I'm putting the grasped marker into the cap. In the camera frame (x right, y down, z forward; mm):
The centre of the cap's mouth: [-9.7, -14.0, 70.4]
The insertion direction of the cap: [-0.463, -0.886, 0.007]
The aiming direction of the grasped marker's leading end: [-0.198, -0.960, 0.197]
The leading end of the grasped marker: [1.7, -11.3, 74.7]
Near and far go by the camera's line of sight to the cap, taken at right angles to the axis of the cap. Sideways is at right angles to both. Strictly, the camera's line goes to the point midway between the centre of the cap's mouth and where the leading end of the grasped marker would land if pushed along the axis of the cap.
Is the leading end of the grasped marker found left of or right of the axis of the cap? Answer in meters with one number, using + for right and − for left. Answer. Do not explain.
0.009

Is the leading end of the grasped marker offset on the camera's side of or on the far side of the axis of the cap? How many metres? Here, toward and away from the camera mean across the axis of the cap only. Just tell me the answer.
0.005 m to the far side

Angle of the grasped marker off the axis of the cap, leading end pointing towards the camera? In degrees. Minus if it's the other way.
-11.9

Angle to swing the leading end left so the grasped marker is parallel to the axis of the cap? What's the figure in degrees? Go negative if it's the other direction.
15.3
